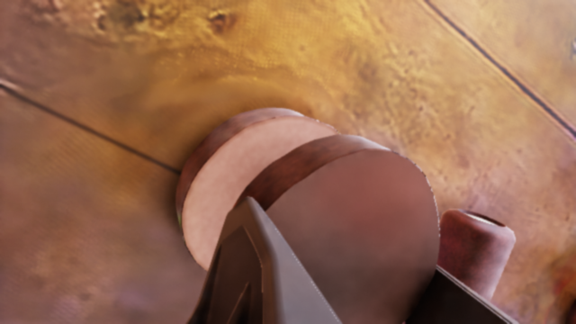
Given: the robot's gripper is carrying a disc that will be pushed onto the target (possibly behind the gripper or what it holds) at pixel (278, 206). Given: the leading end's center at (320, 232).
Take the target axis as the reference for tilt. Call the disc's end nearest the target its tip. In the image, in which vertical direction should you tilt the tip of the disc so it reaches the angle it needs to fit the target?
Down
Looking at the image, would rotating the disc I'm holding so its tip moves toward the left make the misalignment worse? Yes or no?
No
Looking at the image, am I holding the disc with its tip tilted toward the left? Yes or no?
No
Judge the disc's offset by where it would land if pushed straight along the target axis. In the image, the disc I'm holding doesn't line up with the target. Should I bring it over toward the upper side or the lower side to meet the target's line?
upper
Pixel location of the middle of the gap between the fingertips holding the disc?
(333, 236)
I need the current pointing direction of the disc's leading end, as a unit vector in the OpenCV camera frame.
[-0.31, -0.30, 0.90]
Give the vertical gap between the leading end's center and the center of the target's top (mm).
21.5 mm
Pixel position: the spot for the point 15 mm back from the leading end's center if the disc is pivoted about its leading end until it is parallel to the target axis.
(342, 253)
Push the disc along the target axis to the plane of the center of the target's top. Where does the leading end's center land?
(296, 209)
